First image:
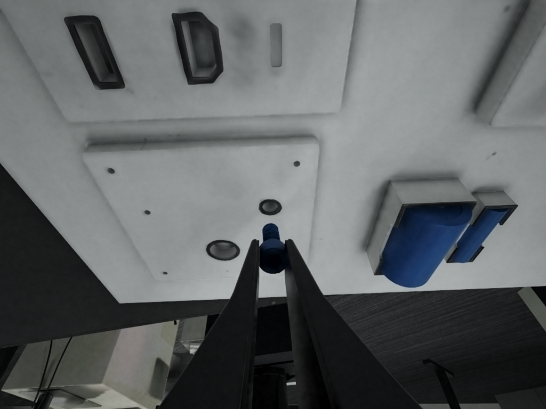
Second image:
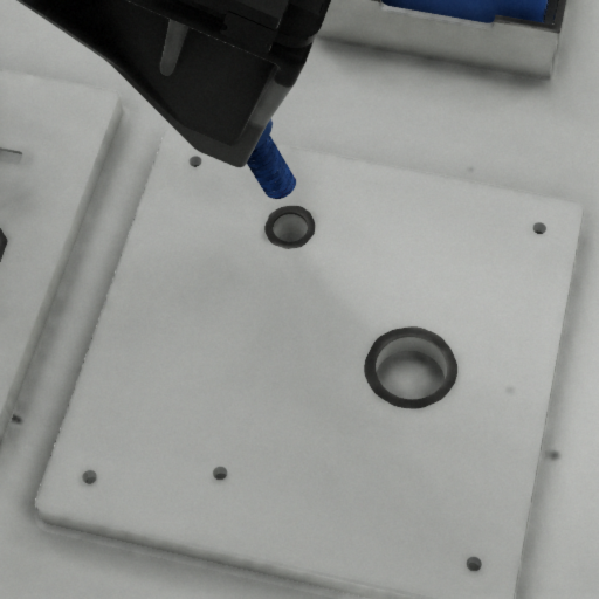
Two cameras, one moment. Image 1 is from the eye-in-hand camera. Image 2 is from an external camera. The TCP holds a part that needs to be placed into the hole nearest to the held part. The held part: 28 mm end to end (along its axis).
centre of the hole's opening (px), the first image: [270, 207]
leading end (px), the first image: [270, 230]
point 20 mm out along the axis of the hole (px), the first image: [271, 234]
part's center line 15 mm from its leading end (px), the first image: [271, 244]
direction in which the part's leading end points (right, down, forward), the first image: [-0.03, -0.35, 0.94]
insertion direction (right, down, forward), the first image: [-0.03, -0.69, 0.72]
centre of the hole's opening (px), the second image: [290, 226]
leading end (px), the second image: [280, 186]
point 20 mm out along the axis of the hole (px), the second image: [288, 183]
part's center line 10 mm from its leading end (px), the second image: [263, 161]
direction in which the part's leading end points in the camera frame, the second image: [0.39, 0.54, 0.75]
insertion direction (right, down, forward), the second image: [0.02, 0.48, 0.87]
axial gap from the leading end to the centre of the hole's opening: 18 mm
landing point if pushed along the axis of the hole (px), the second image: [283, 226]
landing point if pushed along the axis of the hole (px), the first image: [269, 205]
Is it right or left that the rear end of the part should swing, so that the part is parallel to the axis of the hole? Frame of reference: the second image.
right
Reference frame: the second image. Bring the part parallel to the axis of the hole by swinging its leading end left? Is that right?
yes
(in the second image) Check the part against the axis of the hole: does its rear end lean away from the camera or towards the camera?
away
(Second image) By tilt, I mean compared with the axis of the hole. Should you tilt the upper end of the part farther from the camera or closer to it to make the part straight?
closer
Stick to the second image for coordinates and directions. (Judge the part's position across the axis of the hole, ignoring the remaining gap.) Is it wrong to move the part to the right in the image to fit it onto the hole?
No
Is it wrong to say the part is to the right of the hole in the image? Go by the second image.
Yes
